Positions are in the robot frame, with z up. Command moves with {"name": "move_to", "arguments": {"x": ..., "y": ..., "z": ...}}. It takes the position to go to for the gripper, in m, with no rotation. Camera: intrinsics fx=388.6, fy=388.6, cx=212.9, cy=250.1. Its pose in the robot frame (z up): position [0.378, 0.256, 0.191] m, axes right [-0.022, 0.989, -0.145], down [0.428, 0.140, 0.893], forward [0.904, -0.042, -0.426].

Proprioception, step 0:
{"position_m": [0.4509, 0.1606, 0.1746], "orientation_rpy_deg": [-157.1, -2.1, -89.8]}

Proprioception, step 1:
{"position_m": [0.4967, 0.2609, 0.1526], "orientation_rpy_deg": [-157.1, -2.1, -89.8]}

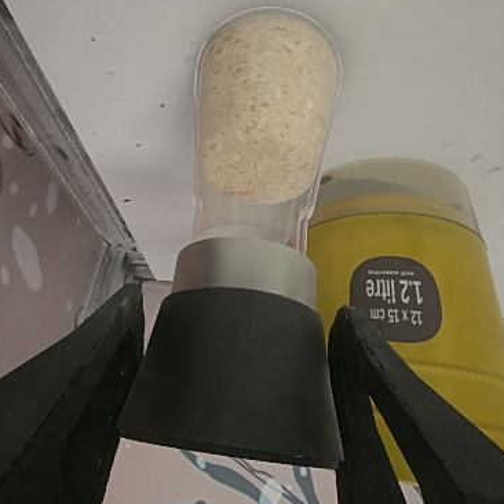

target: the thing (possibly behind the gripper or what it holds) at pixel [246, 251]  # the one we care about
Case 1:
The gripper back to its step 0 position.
{"name": "move_to", "arguments": {"x": 0.4509, "y": 0.1606, "z": 0.1746}}
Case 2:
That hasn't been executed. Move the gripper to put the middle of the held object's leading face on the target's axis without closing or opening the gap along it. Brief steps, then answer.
Now at [0.4967, 0.2609, 0.1526]
Move by [-0.0018, -0.0005, 0.0000]
x: 0.4967 - 0.0018 = 0.4949
y: 0.2609 - 0.0005 = 0.2604
z: 0.1526 + 0.0000 = 0.1526
Answer: {"name": "move_to", "arguments": {"x": 0.4949, "y": 0.2604, "z": 0.1526}}
